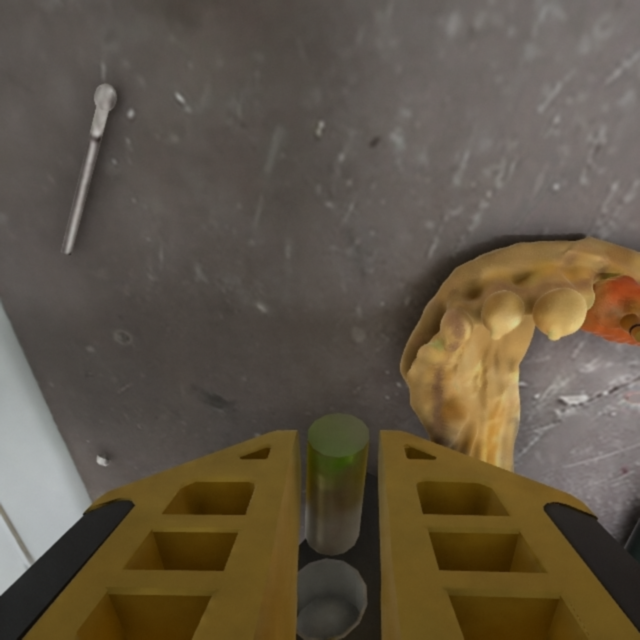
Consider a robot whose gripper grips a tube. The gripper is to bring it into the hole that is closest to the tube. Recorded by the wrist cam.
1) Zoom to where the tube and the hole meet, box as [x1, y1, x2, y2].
[210, 340, 510, 640]
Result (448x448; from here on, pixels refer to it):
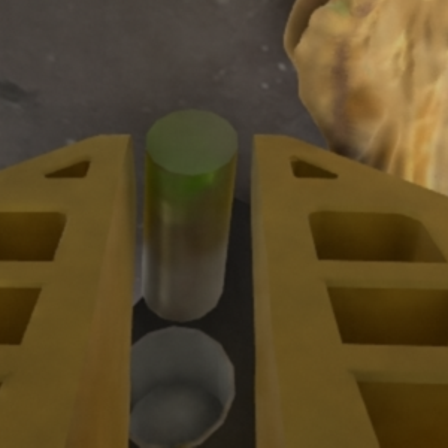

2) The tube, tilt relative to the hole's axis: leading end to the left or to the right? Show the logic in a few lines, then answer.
Leading end at (182, 284)
20 mm back along its center line: (188, 179)
If it were straight, that would be at (175, 177)
The difference has a component of 13.0 px to the right
At about 7.87 px/mm, that's 13.0 / 7.87 = 1.7 mm
Its tail end leans asin(1.7 / 20) = 5° that way, so its leading end points to the left
So: left

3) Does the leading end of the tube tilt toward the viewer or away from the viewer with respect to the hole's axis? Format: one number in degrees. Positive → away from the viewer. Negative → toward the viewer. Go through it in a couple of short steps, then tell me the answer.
Leading end at (182, 284)
20 mm back along its center line: (188, 179)
If it were straight, that would be at (175, 177)
The difference has a component of 2.1 px toward the viewer
At about 5.7 px/mm, that's 2.1 / 5.7 = 0.4 mm
Its tail end leans asin(0.4 / 20) = 1° that way, so its leading end points away from the viewer
So: 1

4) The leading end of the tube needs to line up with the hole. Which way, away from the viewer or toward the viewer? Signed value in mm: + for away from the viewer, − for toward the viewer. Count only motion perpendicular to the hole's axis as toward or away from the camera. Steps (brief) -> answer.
Leading end at (182, 284), hole at (172, 384)
Gap along the axis ≈ 11.1 mm
Pushed straight in, it lands at (185, 335)
Its miss has a component of 48.0 px away from the viewer
Scale that way ≈ 6.58 px/mm
Offset = 48.0 / 6.58 = 7.3 mm
So: -7.3

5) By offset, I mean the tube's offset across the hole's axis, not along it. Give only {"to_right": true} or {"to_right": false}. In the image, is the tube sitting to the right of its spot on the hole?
{"to_right": true}

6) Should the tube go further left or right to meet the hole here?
left

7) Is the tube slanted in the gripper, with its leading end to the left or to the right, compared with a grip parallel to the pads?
left

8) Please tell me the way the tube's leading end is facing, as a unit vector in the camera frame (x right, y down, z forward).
[-0.03, 0.87, 0.49]
